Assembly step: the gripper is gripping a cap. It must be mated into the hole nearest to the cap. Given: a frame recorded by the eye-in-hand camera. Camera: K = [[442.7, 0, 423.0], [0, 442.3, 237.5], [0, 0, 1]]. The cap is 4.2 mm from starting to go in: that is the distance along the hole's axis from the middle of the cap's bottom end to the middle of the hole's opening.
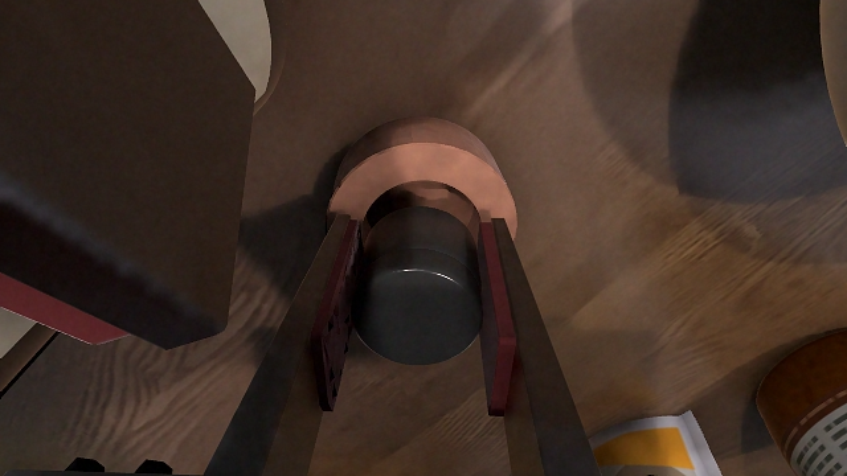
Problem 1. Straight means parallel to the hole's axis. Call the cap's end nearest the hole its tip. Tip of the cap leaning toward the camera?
No
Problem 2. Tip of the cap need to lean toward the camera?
Yes
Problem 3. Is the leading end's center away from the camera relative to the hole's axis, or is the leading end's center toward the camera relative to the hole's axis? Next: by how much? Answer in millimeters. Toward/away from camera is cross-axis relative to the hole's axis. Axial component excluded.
Away, 4 mm
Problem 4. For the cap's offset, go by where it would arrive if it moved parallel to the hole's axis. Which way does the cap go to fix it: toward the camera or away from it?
Toward the camera, 4 mm.
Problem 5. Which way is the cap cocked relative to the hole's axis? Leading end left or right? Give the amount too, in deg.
Right, 4°
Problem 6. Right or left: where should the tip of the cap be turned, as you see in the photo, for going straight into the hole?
left
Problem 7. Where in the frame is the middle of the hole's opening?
(422, 235)
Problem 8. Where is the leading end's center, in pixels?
(420, 256)
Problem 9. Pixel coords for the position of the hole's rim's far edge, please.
(426, 282)
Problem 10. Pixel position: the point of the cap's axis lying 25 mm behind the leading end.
(416, 316)
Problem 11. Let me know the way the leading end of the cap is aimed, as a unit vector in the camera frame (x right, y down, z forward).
[0.03, -0.52, 0.86]
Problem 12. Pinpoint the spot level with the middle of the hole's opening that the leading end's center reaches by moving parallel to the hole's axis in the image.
(419, 248)
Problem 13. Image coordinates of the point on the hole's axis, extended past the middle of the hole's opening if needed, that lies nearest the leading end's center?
(422, 243)
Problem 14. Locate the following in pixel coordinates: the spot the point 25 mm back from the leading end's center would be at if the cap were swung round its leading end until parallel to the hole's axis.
(425, 318)
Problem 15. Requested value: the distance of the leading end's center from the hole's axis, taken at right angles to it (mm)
4 mm
